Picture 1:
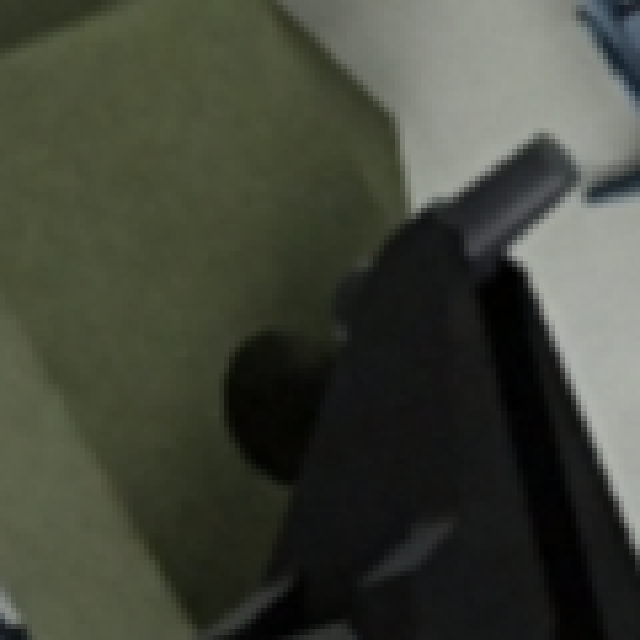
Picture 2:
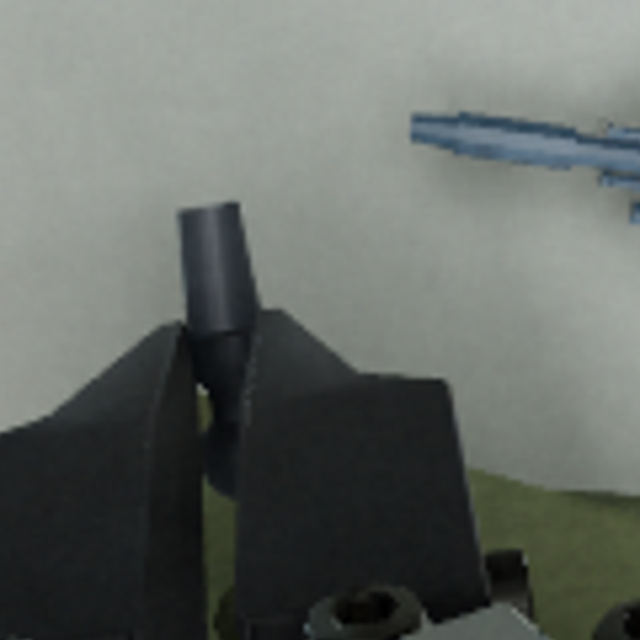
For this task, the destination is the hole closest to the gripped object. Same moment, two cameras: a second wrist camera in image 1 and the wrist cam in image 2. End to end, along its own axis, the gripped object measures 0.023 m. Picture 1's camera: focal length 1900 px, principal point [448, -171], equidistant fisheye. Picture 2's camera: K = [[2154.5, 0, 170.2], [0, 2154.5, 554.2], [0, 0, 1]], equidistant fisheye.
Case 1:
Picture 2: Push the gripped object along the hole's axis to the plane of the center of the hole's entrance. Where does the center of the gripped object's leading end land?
[279, 574]

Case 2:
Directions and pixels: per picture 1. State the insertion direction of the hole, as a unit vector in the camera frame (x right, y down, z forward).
[-0.62, 0.44, 0.65]

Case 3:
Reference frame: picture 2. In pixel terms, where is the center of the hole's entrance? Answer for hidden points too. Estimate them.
[295, 602]

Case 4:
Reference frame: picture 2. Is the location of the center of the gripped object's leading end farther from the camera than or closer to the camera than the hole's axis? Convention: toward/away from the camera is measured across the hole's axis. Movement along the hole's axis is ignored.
Farther

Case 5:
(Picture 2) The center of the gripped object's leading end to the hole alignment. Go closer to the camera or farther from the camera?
Closer

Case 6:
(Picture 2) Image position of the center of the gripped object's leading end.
[252, 501]

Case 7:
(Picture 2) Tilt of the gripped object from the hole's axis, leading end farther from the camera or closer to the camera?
Closer

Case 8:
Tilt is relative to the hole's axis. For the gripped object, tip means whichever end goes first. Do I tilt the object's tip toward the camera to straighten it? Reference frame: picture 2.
No.

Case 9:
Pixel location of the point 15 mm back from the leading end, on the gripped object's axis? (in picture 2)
[223, 309]

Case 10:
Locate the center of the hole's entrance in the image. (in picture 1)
[292, 407]

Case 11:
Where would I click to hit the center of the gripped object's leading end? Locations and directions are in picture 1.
[342, 334]

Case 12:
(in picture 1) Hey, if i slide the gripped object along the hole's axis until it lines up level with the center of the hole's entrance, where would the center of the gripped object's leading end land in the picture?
[288, 357]

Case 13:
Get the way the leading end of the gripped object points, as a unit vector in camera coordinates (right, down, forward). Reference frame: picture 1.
[-0.71, 0.65, 0.27]

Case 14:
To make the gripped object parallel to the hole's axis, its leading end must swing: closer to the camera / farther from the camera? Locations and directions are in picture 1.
Farther

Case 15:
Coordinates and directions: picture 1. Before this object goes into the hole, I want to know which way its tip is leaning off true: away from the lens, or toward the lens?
Toward the lens
